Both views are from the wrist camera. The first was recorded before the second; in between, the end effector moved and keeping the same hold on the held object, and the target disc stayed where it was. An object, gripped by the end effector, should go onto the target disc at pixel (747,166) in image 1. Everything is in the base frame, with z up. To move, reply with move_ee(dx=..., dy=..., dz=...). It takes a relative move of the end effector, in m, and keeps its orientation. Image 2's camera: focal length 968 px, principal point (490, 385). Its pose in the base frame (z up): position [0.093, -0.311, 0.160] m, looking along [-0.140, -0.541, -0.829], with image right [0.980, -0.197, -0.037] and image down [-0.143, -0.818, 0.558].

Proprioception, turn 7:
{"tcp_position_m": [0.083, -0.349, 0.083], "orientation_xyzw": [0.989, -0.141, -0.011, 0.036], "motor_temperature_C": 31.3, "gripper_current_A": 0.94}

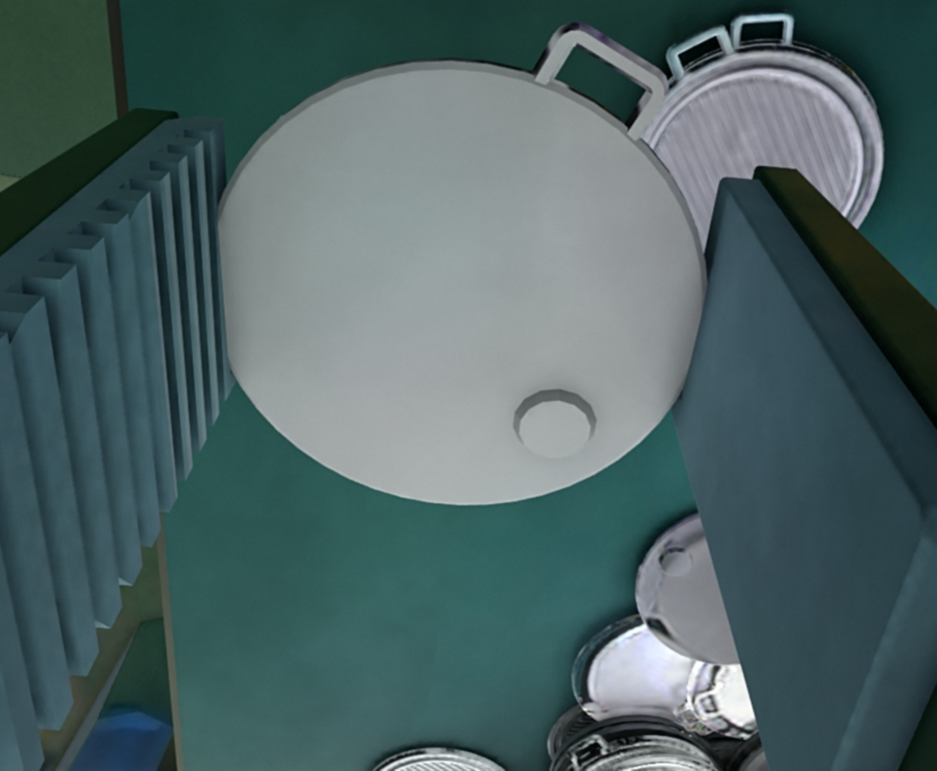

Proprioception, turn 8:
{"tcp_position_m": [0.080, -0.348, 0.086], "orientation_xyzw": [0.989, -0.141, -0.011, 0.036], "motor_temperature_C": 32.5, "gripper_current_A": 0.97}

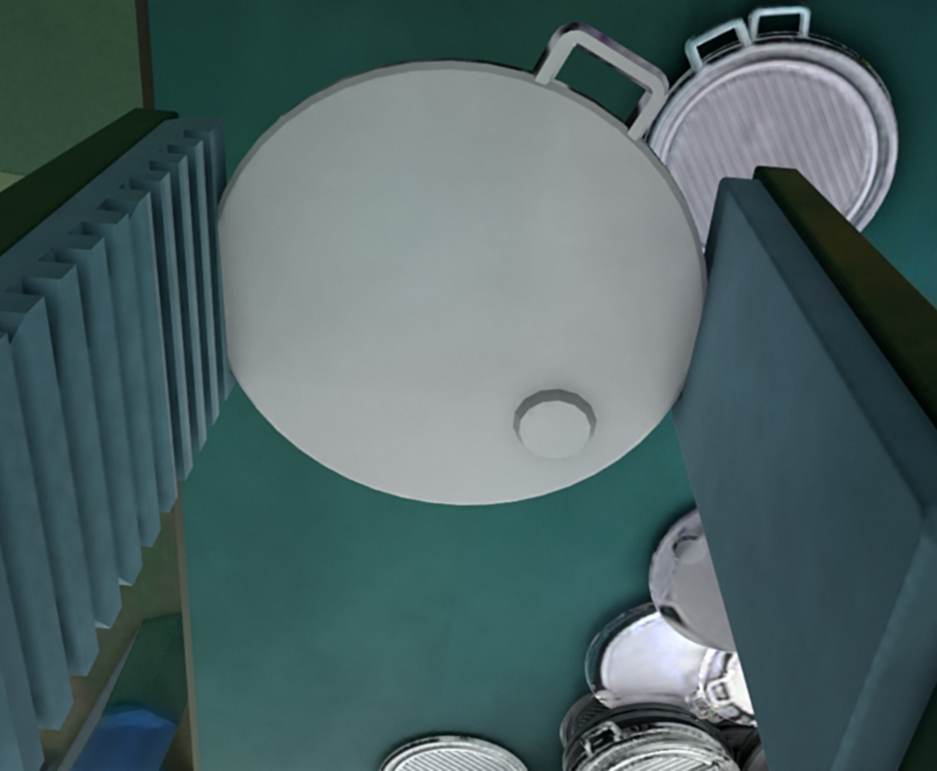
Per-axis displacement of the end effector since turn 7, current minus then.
[-0.003, 0.001, 0.003]
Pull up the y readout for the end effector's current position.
-0.348 m
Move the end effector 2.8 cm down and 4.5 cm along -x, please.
move_ee(dx=-0.045, dy=0.000, dz=-0.028)
